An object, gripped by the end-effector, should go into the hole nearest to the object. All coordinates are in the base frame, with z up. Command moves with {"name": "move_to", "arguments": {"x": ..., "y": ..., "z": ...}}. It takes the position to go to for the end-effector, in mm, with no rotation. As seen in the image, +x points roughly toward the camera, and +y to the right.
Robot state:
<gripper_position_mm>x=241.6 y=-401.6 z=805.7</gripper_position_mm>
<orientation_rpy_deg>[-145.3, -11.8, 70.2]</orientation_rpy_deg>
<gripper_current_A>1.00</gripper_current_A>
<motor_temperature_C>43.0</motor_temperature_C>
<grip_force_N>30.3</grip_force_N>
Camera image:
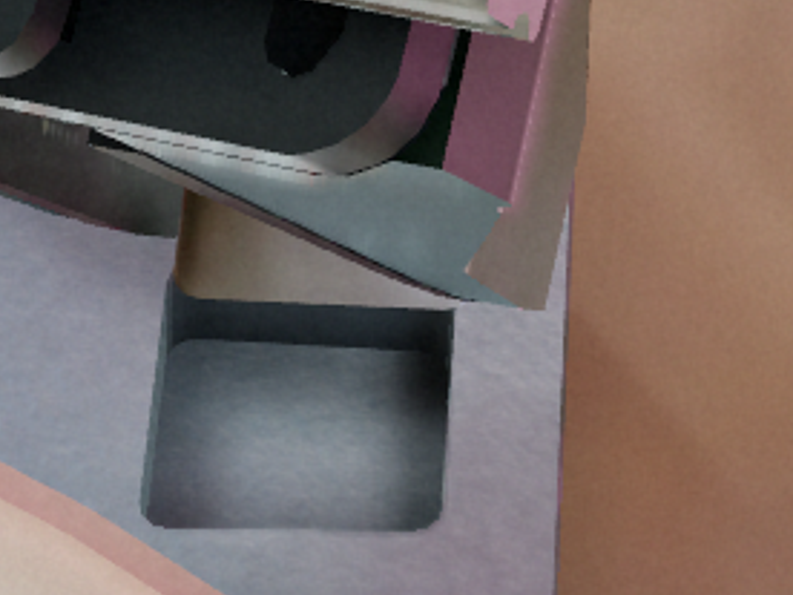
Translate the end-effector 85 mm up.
{"name": "move_to", "arguments": {"x": 241.6, "y": -401.6, "z": 890.7}}
